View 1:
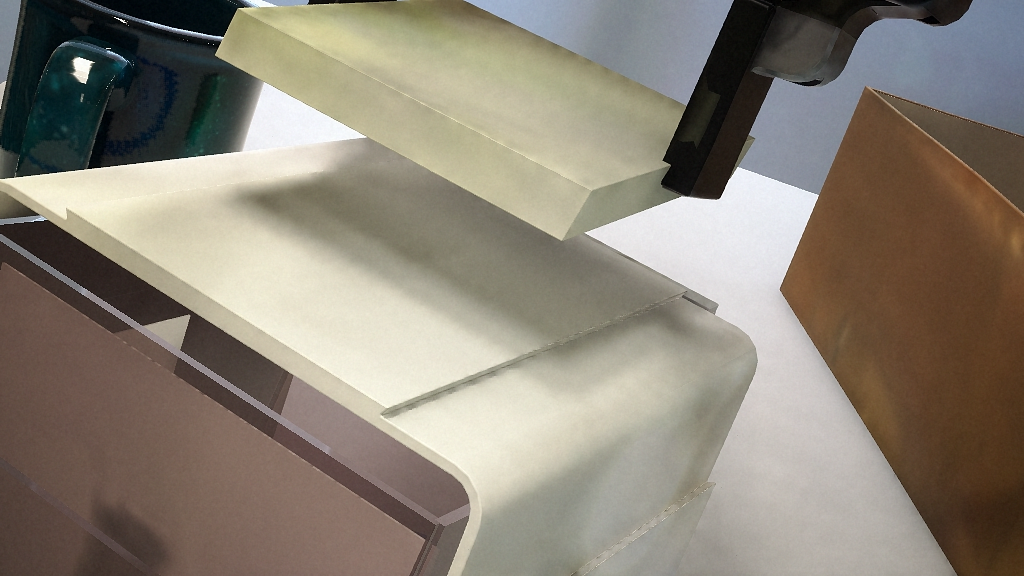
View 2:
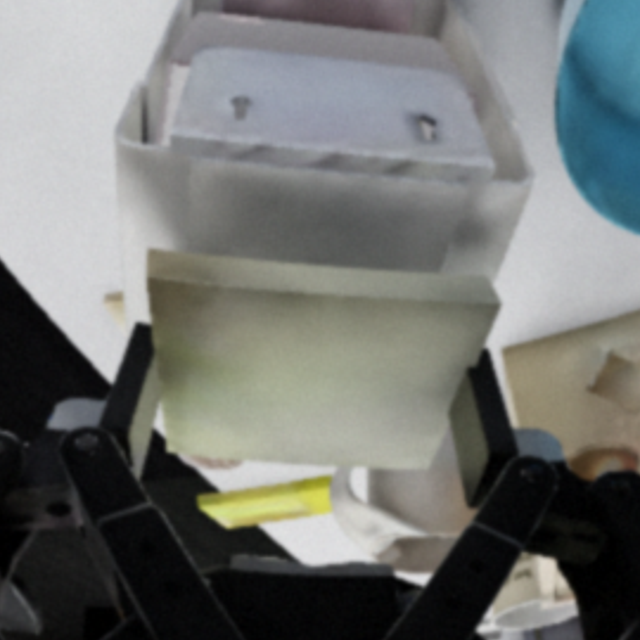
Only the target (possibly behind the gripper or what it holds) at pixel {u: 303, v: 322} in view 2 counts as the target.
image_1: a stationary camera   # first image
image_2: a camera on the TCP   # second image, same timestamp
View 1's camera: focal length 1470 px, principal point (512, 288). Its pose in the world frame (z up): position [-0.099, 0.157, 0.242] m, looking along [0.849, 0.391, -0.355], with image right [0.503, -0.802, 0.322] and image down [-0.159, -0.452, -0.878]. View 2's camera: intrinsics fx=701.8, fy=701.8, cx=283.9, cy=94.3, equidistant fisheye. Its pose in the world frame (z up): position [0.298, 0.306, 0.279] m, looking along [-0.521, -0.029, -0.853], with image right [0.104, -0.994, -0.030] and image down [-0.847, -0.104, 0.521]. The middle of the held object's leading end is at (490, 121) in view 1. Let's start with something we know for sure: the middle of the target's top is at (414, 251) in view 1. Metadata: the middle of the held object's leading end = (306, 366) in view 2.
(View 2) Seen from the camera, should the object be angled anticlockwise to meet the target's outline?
No
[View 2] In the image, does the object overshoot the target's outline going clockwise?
No.
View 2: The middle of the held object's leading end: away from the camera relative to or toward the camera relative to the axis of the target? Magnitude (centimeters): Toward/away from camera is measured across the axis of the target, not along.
1.30 cm toward
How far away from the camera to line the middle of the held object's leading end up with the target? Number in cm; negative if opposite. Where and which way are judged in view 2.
1.30
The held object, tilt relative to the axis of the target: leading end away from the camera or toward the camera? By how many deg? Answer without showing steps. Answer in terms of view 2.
1.0 degrees toward
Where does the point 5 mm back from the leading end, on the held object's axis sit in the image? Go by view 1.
(497, 97)
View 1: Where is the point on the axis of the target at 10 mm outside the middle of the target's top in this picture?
(430, 205)
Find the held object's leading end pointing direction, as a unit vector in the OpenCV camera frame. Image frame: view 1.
[-0.31, 0.87, 0.37]
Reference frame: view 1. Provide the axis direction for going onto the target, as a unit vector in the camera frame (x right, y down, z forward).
[-0.32, 0.88, 0.36]
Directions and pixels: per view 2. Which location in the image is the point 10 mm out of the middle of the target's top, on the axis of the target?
(303, 348)
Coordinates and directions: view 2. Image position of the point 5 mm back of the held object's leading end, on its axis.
(306, 382)
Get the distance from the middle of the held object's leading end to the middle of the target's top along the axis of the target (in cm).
2.65
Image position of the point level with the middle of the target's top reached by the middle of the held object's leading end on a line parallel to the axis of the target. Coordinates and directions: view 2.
(307, 293)
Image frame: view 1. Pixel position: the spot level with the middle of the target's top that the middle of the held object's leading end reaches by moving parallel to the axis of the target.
(448, 241)
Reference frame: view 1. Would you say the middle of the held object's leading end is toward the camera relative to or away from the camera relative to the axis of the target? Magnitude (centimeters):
1.18 cm away
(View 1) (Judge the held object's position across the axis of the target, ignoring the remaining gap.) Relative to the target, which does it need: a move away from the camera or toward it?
toward
